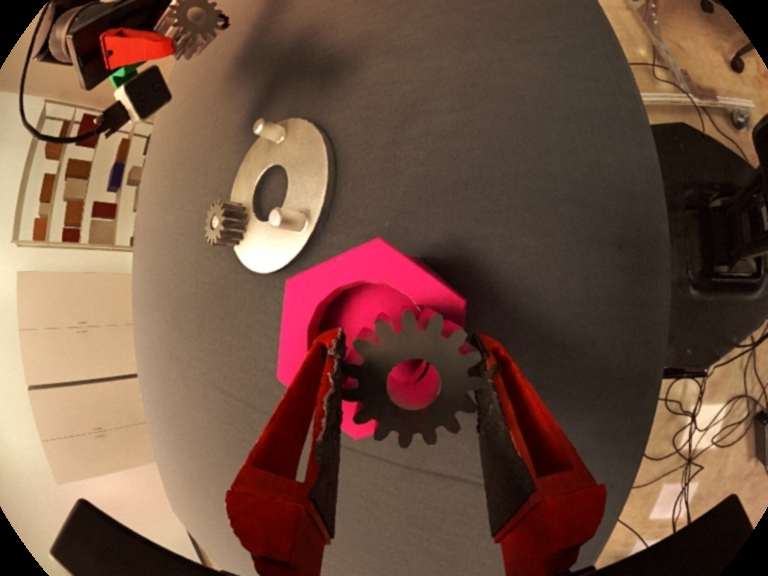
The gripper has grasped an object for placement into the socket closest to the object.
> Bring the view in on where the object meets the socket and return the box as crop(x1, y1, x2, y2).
crop(240, 180, 550, 490)
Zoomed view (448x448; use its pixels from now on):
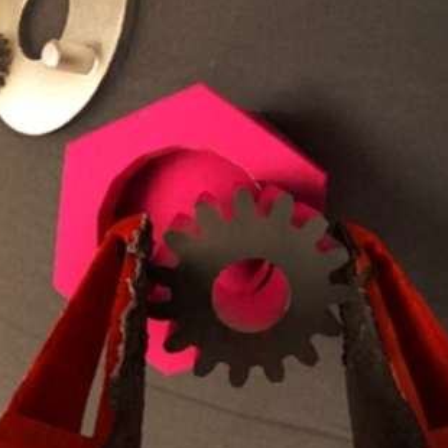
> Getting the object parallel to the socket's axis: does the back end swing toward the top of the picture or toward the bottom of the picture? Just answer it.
up
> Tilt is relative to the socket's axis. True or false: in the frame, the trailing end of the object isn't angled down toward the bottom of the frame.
False
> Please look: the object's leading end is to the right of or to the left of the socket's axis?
right
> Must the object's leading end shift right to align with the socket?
no
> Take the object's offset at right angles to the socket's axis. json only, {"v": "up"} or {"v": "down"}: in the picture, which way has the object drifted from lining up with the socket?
{"v": "down"}
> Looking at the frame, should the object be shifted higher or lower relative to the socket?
Higher
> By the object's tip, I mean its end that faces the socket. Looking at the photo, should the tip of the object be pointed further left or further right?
It should be pointed further right.
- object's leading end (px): x=243, y=265
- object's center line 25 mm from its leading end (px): x=251, y=295
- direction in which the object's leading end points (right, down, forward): [0.02, 0.01, 1.00]
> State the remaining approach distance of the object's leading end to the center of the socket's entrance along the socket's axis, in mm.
Can't tell exactly from nearly end-on: probably 0 to 8 mm. A side view would help.
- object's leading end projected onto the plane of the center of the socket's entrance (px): x=243, y=263
